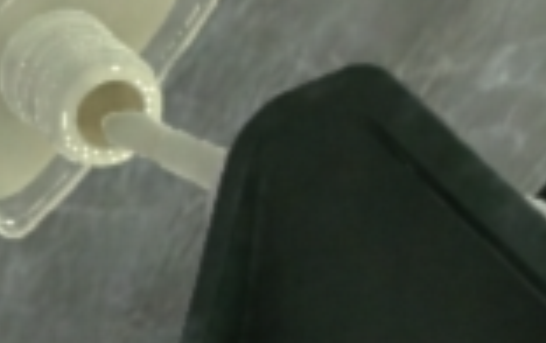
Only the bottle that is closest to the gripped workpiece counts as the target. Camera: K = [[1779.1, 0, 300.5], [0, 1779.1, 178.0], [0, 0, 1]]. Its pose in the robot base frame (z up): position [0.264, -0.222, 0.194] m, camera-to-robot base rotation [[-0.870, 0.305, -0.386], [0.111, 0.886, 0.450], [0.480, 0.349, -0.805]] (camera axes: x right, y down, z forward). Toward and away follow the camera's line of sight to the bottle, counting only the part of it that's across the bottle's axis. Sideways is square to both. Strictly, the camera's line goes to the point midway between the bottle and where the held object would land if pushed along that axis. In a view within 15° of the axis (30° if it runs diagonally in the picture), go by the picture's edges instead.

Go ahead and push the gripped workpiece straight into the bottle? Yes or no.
No. Swing the gripped workpiece's back end 8 degrees down in the image and 3 degrees toward the camera, pivoting on its leading end. Then slide it straight in.
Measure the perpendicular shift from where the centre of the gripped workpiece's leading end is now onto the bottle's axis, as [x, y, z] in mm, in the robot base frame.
[-0.4, -0.1, 0.0]
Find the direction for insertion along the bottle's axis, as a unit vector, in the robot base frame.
[0.00, 0.00, -1.00]
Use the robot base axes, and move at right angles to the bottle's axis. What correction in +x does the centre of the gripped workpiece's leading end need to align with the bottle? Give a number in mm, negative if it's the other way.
0
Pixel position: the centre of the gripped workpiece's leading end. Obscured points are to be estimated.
[112, 121]
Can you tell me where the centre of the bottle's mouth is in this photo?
[110, 115]
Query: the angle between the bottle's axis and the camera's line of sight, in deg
30 degrees
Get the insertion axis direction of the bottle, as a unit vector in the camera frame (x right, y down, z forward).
[-0.48, -0.35, 0.80]
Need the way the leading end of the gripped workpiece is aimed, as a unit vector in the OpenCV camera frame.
[-0.60, -0.27, 0.75]
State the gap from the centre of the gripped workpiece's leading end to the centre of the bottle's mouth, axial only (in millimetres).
1 mm
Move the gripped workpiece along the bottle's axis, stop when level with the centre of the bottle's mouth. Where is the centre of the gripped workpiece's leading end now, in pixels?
[107, 117]
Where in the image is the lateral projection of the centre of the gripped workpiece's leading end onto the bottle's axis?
[116, 119]
